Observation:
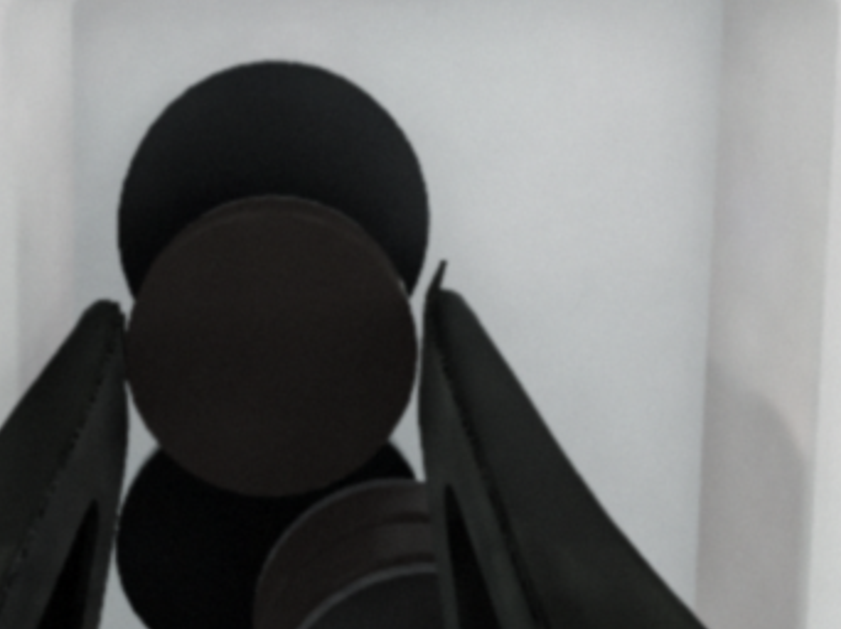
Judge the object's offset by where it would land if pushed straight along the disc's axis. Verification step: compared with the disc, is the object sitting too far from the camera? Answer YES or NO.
YES

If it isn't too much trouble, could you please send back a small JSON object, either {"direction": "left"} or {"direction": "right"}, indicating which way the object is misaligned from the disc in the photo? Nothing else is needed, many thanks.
{"direction": "left"}

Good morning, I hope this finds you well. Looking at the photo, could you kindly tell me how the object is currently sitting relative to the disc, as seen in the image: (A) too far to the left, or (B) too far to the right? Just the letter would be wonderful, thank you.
A

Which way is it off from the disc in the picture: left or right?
Left

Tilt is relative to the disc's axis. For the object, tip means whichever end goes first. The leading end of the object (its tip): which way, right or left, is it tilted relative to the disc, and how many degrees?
Right, 4.9°

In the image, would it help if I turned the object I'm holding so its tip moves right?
No
